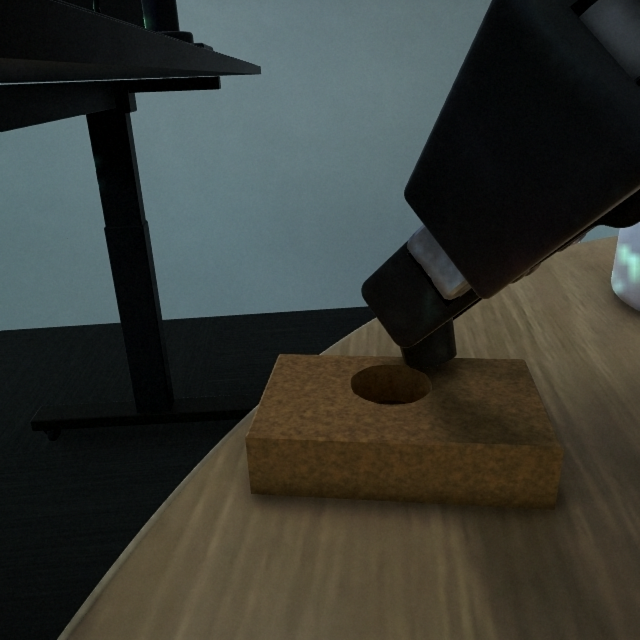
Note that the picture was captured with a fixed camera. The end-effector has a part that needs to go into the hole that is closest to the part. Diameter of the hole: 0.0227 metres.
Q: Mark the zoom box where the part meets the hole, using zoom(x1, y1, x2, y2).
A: zoom(330, 270, 560, 500)
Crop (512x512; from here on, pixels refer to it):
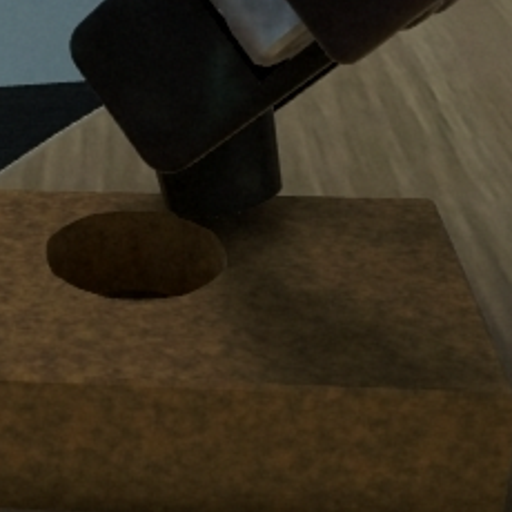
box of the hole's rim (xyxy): [45, 210, 226, 299]
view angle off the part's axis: 70°
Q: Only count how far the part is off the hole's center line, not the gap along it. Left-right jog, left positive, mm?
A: 11.0 mm
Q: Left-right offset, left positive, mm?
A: -11.0 mm
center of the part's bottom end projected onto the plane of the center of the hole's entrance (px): (222, 216)
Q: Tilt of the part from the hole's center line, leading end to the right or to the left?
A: right
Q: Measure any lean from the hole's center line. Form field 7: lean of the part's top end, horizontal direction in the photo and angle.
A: Left, 13°
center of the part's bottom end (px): (223, 195)
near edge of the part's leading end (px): (223, 216)
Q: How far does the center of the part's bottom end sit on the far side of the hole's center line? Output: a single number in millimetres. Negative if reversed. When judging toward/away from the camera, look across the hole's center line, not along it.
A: 10.7
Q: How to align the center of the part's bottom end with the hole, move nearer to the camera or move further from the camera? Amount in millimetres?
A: 10.7 mm nearer
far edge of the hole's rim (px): (139, 209)
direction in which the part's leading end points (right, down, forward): [0.23, 0.94, 0.24]
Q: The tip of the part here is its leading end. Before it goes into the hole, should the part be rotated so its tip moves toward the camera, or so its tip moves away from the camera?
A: It should be rotated so its tip moves away from the camera.
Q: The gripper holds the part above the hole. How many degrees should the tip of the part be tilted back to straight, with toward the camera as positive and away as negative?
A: -7°
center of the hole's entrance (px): (135, 252)
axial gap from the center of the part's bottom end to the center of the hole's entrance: 3.1 mm
